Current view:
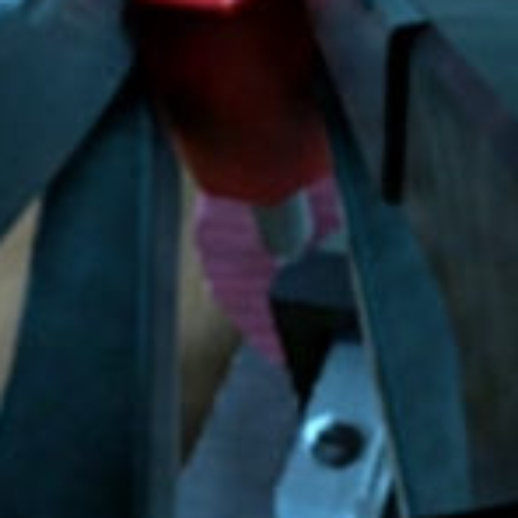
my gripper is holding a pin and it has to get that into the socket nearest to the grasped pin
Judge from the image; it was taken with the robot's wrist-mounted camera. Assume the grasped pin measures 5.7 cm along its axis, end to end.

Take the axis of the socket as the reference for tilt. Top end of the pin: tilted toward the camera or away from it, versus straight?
Toward
